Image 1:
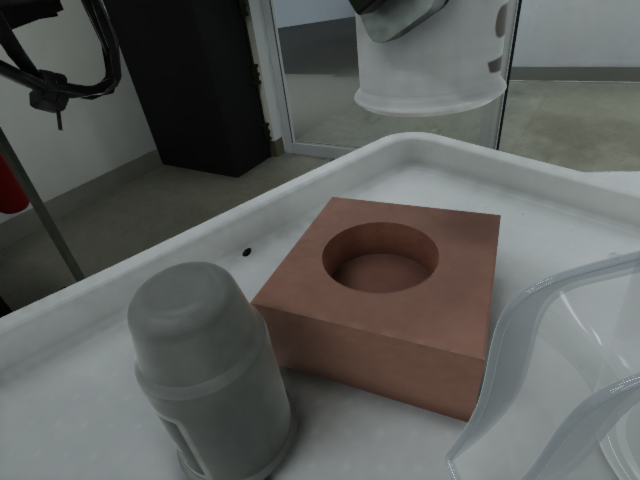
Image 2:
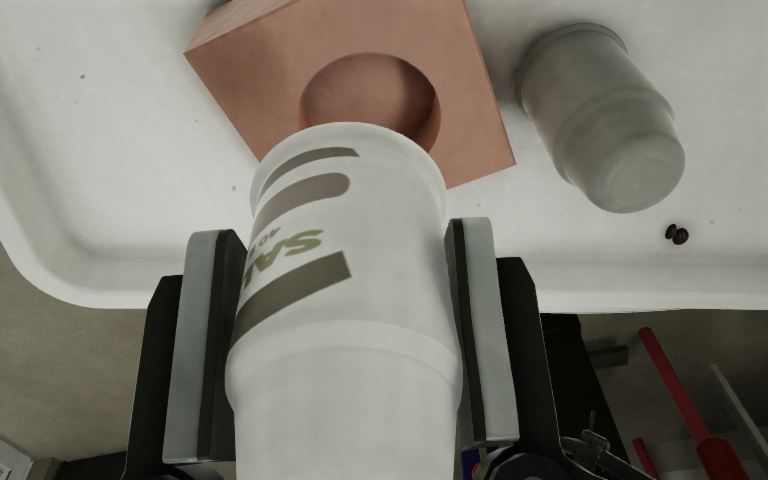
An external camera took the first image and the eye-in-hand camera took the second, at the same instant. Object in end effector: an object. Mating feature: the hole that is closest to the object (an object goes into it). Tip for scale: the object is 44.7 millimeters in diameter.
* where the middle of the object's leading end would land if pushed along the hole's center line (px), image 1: (419, 261)
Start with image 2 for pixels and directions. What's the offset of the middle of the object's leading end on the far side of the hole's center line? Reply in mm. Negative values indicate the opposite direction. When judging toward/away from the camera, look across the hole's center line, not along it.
-16.3
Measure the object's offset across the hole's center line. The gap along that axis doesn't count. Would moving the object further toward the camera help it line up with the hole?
No
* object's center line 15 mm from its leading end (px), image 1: (427, 43)
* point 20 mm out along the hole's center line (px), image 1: (377, 213)
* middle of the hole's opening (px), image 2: (369, 122)
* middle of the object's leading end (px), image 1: (426, 96)
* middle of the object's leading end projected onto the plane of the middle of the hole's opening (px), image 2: (351, 77)
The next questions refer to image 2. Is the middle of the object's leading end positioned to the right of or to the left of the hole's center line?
left
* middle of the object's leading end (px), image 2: (349, 202)
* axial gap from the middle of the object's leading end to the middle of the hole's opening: 65.7 mm
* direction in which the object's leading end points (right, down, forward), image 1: [0.13, 0.83, 0.55]
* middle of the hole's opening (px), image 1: (379, 253)
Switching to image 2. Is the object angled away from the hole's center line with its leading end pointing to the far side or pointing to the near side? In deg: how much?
2 degrees to the near side
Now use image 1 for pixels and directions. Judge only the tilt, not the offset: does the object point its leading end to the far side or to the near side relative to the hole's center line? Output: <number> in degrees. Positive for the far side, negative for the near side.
-1
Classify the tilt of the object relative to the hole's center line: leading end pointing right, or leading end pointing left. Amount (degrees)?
1 degree right
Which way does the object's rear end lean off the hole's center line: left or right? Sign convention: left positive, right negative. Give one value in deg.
1
